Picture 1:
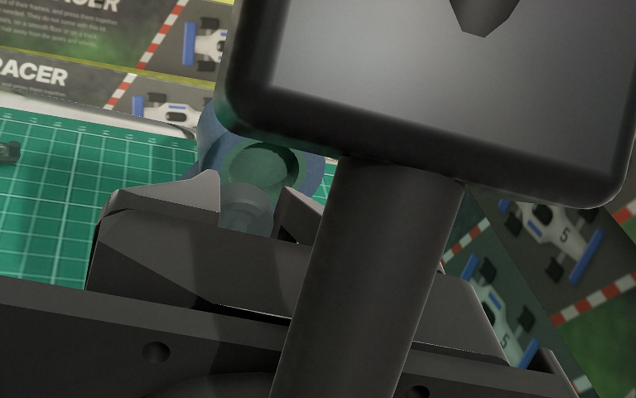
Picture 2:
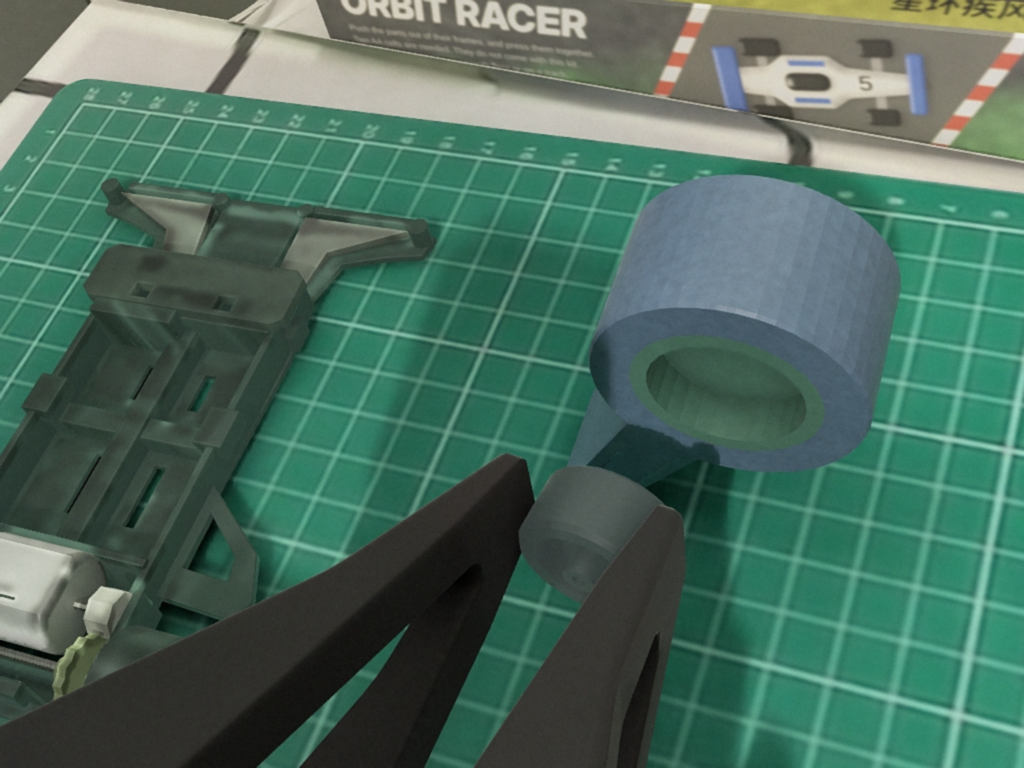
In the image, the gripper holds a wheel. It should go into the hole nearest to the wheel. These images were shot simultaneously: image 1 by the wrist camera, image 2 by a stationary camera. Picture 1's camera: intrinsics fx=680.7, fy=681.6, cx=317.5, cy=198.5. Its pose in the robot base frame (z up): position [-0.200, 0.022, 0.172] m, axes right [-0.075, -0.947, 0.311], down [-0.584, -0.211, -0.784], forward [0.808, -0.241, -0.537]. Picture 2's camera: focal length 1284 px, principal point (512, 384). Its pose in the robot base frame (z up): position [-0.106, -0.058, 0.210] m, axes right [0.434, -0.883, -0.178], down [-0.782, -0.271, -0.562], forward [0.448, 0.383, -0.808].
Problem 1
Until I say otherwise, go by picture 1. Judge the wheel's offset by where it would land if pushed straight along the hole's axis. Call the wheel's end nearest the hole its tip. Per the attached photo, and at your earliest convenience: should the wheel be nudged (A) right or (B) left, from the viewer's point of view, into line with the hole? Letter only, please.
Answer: A
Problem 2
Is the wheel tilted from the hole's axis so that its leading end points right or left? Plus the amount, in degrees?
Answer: right, 5°
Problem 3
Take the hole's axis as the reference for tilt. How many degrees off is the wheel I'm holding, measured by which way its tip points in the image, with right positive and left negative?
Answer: 5°
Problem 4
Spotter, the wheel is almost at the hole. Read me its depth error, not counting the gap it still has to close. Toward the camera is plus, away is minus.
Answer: +3 mm
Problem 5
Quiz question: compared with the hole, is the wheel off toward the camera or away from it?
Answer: Toward it
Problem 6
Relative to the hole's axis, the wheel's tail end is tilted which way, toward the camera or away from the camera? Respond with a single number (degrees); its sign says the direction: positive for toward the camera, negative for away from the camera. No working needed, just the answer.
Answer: 8
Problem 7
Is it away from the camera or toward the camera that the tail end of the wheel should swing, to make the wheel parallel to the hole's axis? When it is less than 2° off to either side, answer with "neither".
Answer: away
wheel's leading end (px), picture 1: (238, 210)
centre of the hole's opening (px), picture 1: (264, 172)
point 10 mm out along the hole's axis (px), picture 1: (268, 189)
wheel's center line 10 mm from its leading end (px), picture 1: (237, 228)
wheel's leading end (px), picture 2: (616, 510)
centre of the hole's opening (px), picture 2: (724, 396)
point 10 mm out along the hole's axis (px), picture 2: (708, 453)
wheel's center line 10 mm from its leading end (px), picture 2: (586, 566)
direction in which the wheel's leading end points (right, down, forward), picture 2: [0.46, -0.73, 0.51]
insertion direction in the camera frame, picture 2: [0.32, -0.81, 0.49]
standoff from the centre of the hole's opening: 21 mm
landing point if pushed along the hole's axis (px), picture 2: (655, 390)
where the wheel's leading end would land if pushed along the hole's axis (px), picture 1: (231, 171)
